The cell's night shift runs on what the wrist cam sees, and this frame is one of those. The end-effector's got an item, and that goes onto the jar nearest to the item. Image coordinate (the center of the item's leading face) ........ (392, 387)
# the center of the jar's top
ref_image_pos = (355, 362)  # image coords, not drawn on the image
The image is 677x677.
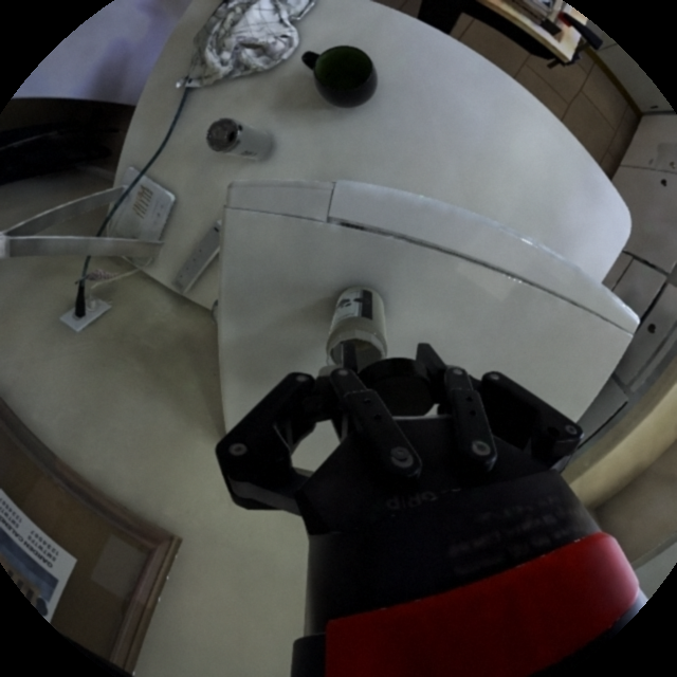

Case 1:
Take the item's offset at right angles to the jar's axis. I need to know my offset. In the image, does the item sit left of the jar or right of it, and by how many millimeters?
Right of it, 22 mm
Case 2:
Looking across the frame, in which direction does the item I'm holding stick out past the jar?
To the right.
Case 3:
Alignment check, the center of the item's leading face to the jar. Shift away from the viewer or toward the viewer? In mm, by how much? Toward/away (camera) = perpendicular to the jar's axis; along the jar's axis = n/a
6 mm away
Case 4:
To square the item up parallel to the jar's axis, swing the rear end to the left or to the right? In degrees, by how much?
5° left
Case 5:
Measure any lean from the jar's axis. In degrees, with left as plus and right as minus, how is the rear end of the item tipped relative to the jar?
-5°
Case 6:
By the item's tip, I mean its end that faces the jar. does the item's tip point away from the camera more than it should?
no
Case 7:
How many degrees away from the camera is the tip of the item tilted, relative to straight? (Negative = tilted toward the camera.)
-9°
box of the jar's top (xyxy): [326, 336, 385, 384]
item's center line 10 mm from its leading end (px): (394, 401)
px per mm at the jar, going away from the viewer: 1.3
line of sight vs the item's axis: 50°
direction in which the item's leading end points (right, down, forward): [0.01, -0.63, 0.78]
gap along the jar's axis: 32 mm
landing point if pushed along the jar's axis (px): (389, 354)
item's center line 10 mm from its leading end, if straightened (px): (393, 399)
